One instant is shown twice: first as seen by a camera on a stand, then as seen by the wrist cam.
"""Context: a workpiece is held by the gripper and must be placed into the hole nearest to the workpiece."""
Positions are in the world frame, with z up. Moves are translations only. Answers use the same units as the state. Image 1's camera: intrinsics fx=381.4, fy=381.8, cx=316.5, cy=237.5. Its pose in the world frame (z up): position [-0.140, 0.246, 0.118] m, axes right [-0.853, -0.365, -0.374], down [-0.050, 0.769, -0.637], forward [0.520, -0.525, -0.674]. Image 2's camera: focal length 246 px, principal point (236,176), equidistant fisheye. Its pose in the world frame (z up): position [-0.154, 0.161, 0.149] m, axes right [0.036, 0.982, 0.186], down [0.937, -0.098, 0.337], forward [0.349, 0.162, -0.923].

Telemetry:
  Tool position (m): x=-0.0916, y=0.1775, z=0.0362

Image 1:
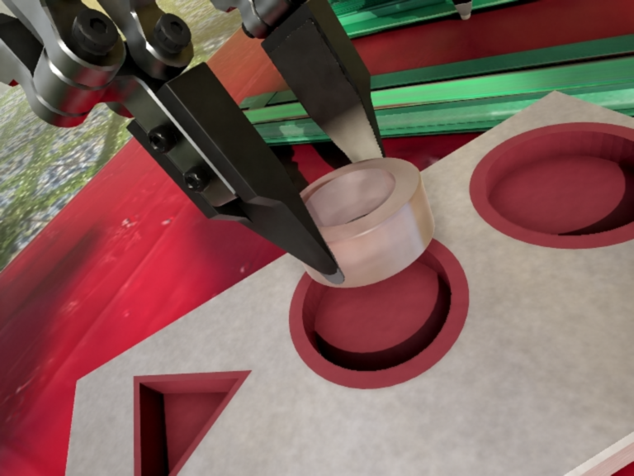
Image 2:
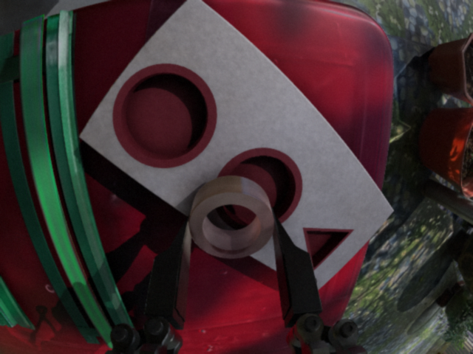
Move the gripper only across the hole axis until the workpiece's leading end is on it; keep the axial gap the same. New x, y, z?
x=-0.0974, y=0.1948, z=0.0362
